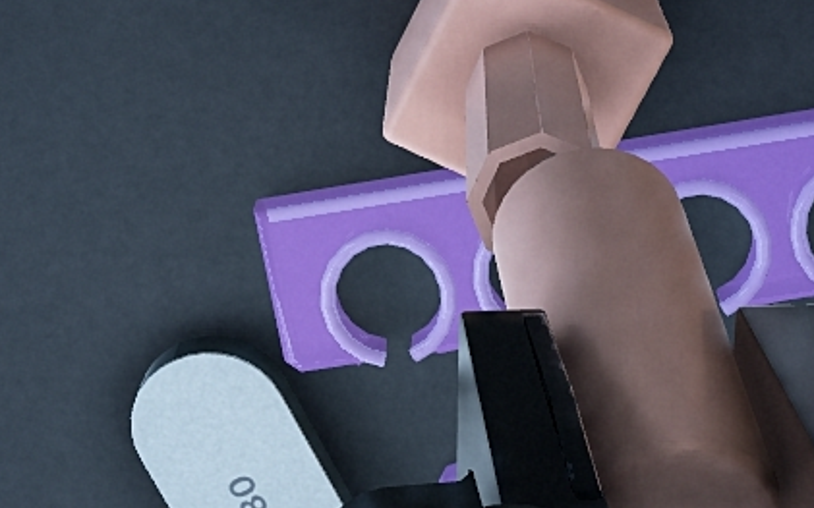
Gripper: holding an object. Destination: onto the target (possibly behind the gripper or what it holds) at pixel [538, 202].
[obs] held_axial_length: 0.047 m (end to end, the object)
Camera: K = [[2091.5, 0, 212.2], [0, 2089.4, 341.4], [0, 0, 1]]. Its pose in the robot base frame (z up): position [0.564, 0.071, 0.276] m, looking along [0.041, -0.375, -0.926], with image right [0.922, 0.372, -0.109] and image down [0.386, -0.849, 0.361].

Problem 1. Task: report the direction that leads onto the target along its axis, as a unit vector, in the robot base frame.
[0.00, 0.00, -1.00]
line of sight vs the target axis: 17°

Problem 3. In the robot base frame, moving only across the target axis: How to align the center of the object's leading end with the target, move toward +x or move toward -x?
-x
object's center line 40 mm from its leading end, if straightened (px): (617,395)

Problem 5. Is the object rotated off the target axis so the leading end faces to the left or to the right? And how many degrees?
left, 3°

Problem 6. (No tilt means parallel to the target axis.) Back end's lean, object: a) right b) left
a
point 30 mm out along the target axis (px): (551,310)

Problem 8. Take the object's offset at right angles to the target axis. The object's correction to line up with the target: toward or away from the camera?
Toward
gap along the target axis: 3.7 mm
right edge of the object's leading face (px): (683,215)
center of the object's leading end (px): (587,232)

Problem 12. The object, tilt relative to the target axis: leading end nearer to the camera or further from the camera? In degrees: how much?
nearer, 12°

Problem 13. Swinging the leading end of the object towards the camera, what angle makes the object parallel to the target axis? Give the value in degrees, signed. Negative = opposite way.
-12
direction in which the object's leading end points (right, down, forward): [0.01, -0.53, 0.85]
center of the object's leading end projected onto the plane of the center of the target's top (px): (585,220)
